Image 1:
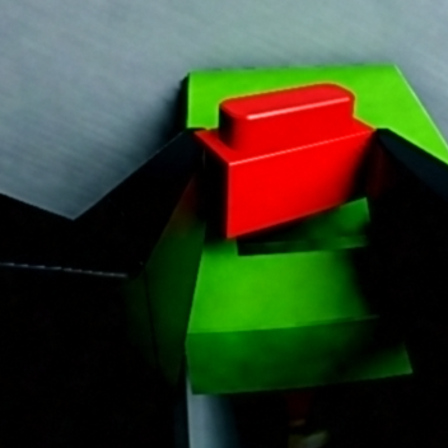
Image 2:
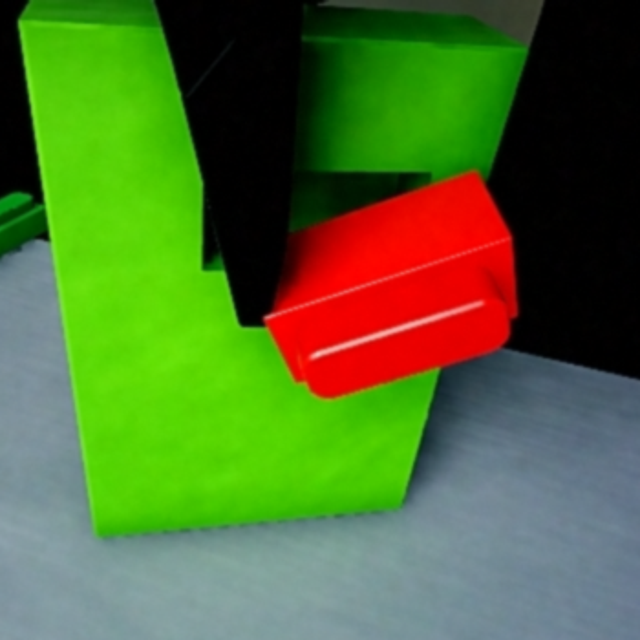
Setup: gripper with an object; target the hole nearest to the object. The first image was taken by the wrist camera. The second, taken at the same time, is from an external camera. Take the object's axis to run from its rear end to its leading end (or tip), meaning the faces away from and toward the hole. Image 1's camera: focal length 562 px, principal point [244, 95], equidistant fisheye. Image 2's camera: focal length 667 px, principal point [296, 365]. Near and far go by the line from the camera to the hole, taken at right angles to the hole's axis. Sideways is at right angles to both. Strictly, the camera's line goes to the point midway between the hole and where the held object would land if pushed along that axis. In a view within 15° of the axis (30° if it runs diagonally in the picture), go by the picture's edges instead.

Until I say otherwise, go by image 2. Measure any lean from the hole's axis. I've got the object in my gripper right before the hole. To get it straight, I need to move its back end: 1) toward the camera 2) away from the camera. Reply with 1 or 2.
1

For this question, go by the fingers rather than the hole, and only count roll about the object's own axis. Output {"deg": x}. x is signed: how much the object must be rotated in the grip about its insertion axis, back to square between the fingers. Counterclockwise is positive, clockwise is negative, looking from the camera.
{"deg": -28}

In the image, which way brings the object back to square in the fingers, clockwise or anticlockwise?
clockwise

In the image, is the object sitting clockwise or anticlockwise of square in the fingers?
anticlockwise

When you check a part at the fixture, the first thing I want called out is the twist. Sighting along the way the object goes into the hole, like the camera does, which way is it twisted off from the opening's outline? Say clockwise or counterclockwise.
counterclockwise

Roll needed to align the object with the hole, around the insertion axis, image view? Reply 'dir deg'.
cw 24

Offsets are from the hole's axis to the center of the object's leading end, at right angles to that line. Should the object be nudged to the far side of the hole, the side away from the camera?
No

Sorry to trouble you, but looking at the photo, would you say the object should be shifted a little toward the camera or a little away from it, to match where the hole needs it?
toward

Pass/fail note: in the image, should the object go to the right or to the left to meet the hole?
To the left

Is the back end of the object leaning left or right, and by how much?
Left, 7°

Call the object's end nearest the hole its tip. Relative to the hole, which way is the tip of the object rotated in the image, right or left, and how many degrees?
Right, 7 degrees
